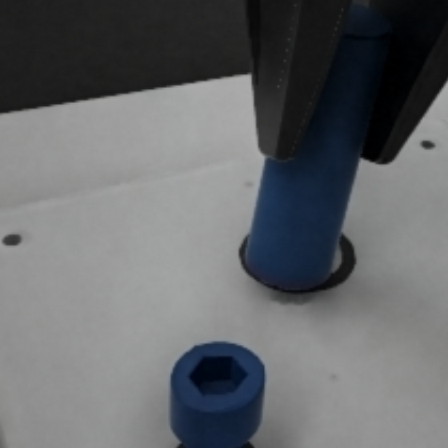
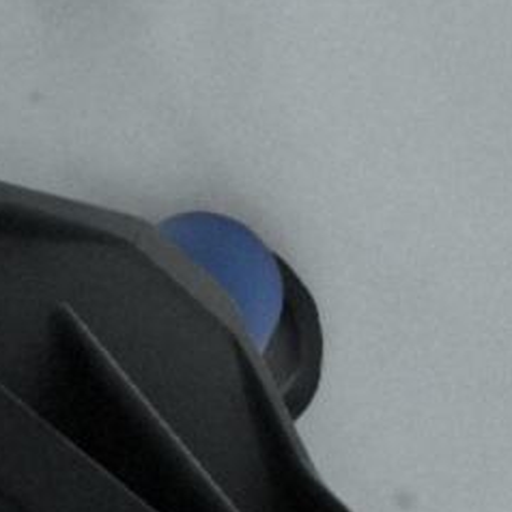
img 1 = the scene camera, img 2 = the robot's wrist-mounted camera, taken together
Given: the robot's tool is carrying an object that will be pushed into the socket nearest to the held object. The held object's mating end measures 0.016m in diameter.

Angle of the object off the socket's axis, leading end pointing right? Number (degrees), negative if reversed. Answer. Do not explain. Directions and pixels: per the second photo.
4
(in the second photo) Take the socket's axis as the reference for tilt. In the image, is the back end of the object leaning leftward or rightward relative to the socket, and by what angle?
Leftward, 4°
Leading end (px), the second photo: (204, 286)
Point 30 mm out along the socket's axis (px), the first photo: (310, 120)
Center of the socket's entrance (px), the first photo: (297, 253)
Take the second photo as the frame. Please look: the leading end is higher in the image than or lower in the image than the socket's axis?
Higher
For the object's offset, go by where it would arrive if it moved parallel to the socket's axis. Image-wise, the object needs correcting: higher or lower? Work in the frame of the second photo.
Lower
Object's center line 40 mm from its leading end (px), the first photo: (332, 70)
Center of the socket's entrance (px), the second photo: (216, 341)
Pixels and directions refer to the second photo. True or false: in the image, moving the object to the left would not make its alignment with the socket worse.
False
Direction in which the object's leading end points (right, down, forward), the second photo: [0.33, -0.11, 0.94]
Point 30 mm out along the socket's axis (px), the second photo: (171, 411)
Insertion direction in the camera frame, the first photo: [-0.15, 0.86, 0.49]
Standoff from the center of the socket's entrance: 2 mm
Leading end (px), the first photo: (288, 264)
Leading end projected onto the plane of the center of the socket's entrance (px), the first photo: (287, 272)
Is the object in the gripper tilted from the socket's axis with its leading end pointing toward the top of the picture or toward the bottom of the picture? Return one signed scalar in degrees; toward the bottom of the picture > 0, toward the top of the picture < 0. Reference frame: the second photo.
-7
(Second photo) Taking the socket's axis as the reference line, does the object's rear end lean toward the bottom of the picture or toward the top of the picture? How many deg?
Down, 7 degrees
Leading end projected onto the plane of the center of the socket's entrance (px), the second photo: (207, 283)
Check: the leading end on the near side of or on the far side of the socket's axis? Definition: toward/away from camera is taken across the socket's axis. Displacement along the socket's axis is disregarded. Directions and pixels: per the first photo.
Near side
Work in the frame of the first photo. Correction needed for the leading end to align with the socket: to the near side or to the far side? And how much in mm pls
Far side, 6 mm
